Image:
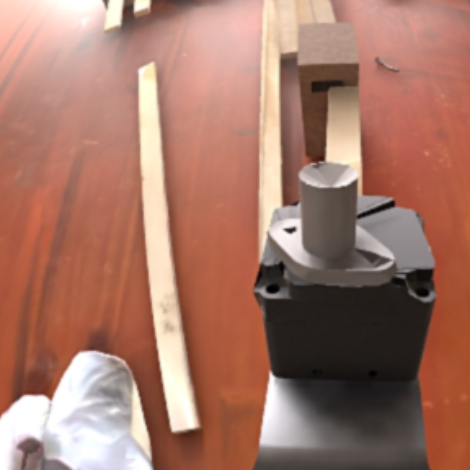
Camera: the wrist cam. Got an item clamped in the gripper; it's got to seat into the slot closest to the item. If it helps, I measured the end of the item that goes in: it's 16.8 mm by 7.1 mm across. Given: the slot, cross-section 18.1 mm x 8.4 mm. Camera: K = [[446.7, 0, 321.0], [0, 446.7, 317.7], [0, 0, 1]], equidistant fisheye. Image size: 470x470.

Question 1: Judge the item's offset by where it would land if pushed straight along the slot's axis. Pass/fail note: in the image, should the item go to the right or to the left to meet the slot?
To the left
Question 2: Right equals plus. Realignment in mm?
-8.8 mm
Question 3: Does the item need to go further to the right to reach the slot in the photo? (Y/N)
N
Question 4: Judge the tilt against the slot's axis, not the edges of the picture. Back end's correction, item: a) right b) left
a
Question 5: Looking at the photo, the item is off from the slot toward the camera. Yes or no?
No
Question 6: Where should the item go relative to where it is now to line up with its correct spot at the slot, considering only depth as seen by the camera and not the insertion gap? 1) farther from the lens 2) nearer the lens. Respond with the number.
2
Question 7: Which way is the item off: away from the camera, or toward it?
away
